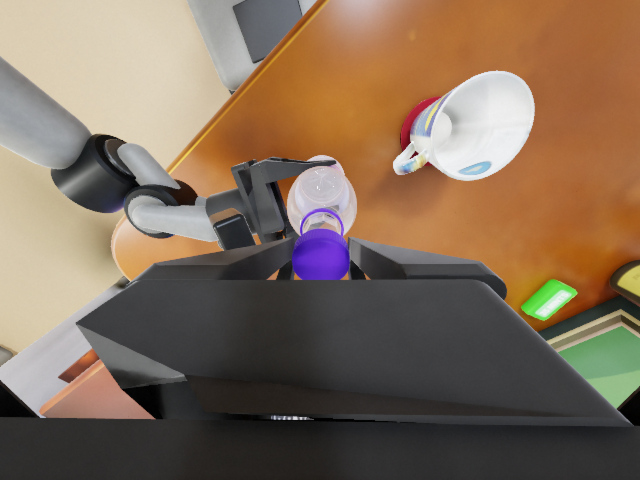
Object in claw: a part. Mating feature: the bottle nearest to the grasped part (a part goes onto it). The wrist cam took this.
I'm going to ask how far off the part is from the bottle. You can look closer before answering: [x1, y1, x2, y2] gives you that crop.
[270, 200, 370, 300]
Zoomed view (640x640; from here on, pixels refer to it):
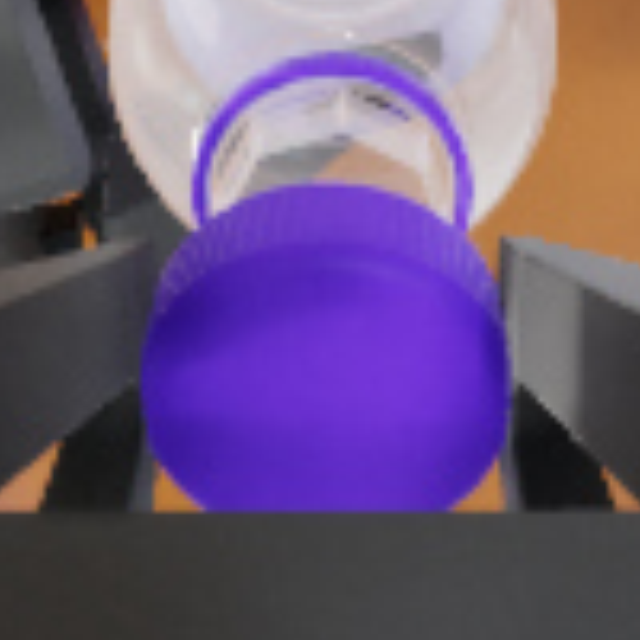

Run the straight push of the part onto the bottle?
No. Swing the part's rear end 8° toward the camera, pivoting on its leading end. Then guide it straight on.
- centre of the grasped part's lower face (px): x=327, y=330
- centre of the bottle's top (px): x=332, y=238
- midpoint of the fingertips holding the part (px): x=328, y=306
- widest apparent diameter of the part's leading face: 350 px
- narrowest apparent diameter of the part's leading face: 281 px
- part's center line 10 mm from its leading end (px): x=325, y=406
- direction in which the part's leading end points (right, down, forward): [0.01, -0.55, 0.83]
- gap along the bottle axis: 20 mm
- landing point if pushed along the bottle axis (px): x=328, y=232
